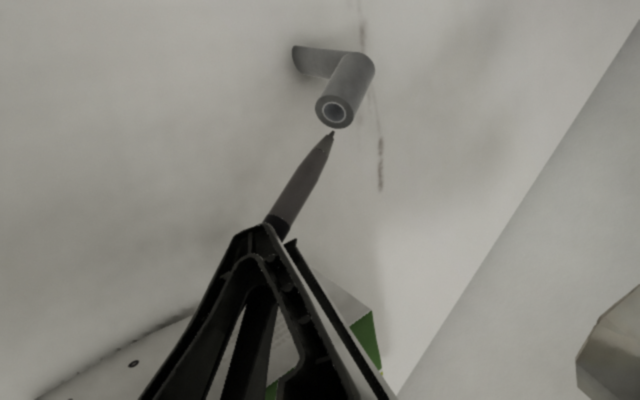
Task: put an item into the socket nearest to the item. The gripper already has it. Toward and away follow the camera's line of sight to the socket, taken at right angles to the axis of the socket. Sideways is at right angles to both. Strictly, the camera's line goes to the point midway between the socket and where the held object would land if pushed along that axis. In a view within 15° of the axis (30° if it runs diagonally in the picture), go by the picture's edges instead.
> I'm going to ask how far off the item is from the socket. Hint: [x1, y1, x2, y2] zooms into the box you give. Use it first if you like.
[250, 60, 380, 190]
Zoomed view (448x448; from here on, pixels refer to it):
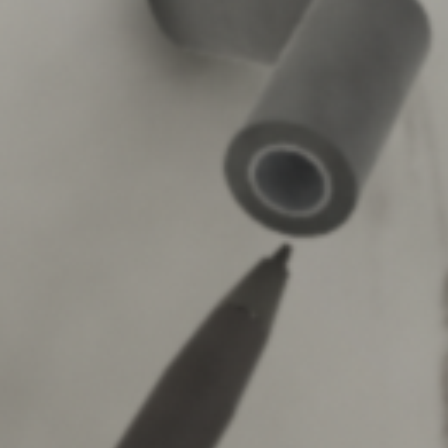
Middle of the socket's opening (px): [289, 181]
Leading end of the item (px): [289, 244]
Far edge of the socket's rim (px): [277, 206]
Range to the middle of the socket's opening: 17.3 cm
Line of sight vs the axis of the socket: 41°
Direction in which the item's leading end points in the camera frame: [0.46, -0.80, 0.40]
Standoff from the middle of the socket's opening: 2.8 mm
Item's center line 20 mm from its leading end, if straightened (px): [229, 362]
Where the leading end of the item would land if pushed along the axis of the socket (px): [296, 229]

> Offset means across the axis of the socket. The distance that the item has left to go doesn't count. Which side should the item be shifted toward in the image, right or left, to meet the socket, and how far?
Left, 3.2 mm

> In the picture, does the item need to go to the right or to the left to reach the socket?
It needs to go to the left.

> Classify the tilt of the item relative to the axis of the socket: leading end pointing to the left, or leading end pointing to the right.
Right

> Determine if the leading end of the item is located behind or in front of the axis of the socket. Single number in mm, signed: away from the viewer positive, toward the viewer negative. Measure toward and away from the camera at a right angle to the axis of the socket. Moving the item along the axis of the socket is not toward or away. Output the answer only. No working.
5.8

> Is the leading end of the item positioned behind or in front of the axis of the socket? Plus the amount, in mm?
Behind, 5.8 mm

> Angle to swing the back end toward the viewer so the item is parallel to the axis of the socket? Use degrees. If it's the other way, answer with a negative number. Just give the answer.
15
